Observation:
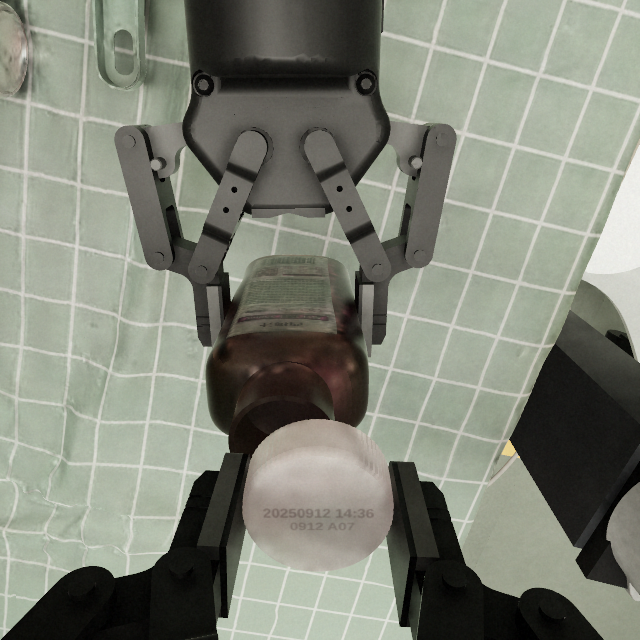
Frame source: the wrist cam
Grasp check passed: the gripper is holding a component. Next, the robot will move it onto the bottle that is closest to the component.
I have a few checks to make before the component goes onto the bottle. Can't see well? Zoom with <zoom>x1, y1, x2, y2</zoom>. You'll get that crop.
<zoom>140, 320, 410, 590</zoom>
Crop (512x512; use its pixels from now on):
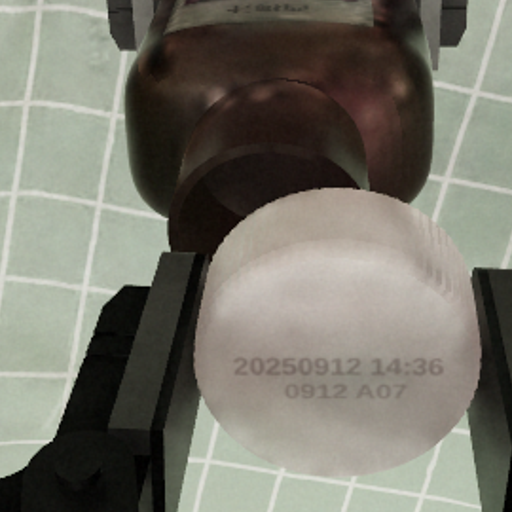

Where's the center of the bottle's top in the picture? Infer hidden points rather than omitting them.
[270, 233]

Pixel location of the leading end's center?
[338, 301]

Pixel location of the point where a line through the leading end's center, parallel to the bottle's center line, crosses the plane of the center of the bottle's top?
[337, 244]

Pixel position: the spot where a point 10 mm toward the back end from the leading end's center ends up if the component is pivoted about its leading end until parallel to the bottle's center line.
[339, 346]

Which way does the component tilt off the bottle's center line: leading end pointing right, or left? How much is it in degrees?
1° right

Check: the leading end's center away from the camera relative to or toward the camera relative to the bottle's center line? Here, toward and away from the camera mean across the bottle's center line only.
away

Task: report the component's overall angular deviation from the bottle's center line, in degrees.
1
